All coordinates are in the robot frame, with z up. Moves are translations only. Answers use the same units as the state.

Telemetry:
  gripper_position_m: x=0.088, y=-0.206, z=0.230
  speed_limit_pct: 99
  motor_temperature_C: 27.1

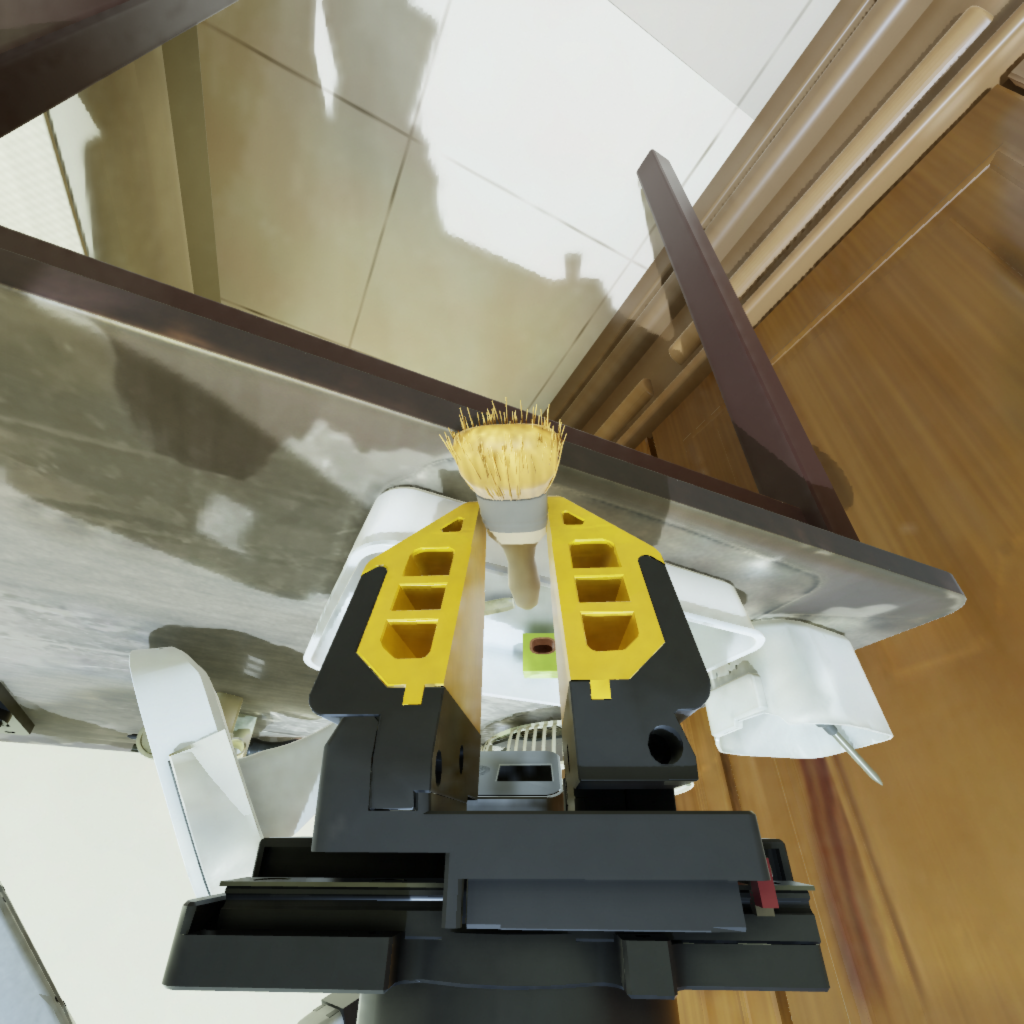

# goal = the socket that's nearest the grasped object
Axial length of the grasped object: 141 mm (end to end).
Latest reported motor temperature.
27.1 C
